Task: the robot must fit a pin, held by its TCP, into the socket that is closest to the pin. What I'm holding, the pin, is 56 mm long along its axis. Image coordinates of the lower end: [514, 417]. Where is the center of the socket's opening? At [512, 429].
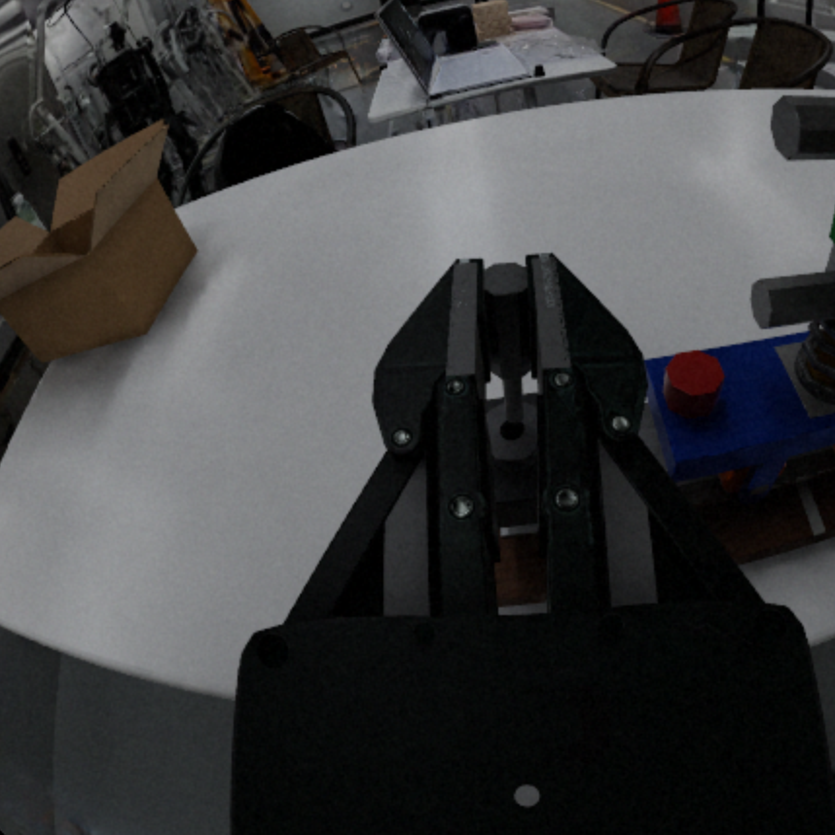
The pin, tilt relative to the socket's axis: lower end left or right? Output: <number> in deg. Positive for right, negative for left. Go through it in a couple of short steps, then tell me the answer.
Lower end at [514, 417]
50 mm back along its center line: [506, 296]
If it were straight, that would be at [484, 307]
The difference has a component of 24.9 px right
At about 3.87 px/mm, that's 24.9 / 3.87 = 6.4 mm
Its rear end leans asin(6.4 / 50) = 7° that way, so its lower end points left
Answer: -7
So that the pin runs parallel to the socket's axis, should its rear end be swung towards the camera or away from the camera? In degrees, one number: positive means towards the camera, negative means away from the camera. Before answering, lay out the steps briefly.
Lower end at [514, 417]
50 mm back along its center line: [506, 296]
If it were straight, that would be at [484, 307]
The difference has a component of 5.8 px away from the camera
At about 2.51 px/mm, that's 5.8 / 2.51 = 2.3 mm
Its rear end leans asin(2.3 / 50) = 3° that way, so its lower end points towards the camera
Answer: 3
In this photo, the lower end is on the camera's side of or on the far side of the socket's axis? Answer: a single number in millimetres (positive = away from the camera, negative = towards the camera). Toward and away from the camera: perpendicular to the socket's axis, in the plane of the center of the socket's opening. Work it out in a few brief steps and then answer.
Lower end at [514, 417], socket at [512, 429]
Gap along the axis ≈ 4.1 mm
Pushed straight in, it lands at [516, 424]
Its miss has a component of 3.4 px away from the camera
Scale that way ≈ 2.43 px/mm
Offset = 3.4 / 2.43 = 1.4 mm
Answer: 1.4
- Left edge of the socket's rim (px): [501, 432]
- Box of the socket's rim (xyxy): [501, 420, 522, 438]
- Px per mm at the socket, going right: 3.0
